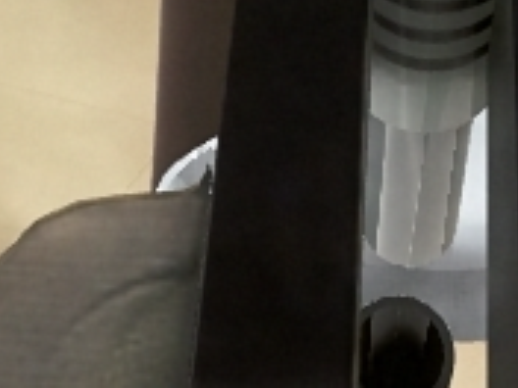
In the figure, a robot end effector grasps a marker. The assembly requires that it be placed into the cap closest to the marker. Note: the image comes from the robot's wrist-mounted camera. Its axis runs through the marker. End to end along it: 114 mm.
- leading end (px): [409, 218]
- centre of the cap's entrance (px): [398, 353]
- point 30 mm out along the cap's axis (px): [413, 240]

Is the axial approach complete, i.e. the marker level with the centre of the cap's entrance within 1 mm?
no
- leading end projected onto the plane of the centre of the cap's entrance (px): [392, 355]

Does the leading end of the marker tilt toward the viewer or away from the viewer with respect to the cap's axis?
toward

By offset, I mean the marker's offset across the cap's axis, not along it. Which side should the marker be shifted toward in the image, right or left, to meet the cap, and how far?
Right, 0.6 mm

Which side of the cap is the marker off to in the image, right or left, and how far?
Left, 0.6 mm

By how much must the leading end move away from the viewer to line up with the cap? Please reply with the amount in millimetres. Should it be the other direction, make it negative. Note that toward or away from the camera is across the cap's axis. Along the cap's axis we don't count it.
0.3
